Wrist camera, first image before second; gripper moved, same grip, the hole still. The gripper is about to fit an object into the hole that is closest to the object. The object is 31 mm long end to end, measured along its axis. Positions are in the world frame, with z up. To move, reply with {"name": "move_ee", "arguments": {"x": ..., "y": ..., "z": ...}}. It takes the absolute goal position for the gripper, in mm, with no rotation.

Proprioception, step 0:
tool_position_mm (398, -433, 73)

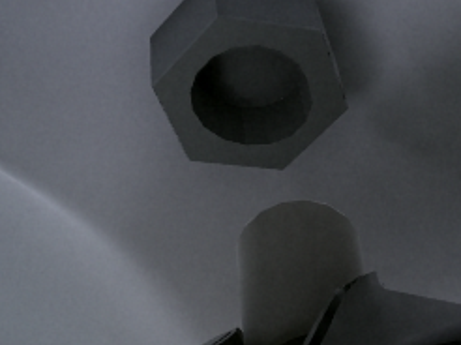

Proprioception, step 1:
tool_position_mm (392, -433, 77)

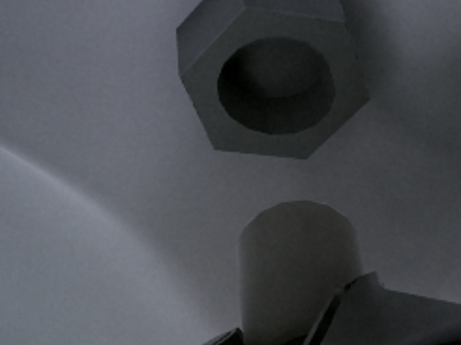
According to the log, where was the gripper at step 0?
(398, -433, 73)
